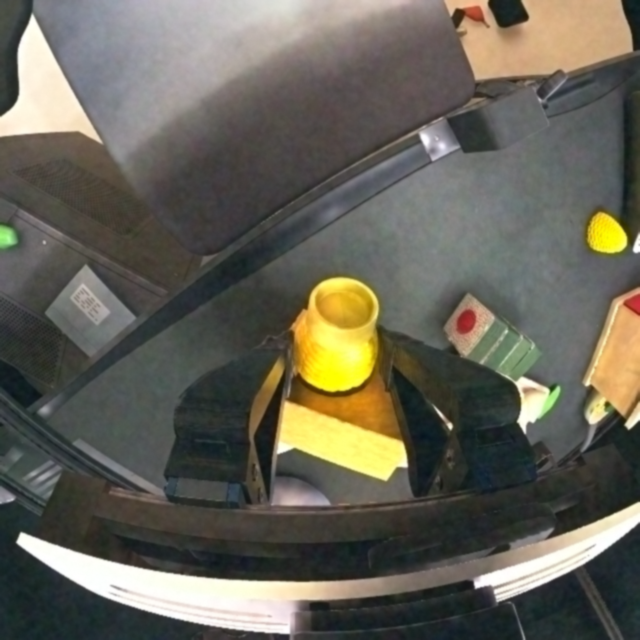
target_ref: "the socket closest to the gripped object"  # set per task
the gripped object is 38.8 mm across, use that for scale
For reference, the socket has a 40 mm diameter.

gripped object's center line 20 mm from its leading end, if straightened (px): x=337, y=324

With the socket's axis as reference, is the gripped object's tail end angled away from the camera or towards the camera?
towards

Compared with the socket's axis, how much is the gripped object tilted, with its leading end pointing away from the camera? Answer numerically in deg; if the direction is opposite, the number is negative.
+11
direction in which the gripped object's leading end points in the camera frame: [-0.07, 0.59, 0.80]
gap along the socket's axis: 5.1 mm
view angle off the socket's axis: 40°
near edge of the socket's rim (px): x=328, y=396

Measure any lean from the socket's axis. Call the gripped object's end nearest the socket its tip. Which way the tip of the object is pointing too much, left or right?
It points too much to the left.

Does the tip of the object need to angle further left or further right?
Further right

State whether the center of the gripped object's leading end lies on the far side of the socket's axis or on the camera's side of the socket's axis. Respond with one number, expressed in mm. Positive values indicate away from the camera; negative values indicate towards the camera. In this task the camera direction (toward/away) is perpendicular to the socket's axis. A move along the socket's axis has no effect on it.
-0.1
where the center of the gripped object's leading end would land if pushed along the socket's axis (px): x=332, y=362
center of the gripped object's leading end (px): x=333, y=355
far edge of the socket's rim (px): x=337, y=333
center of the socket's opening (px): x=333, y=362
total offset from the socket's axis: 0.5 mm
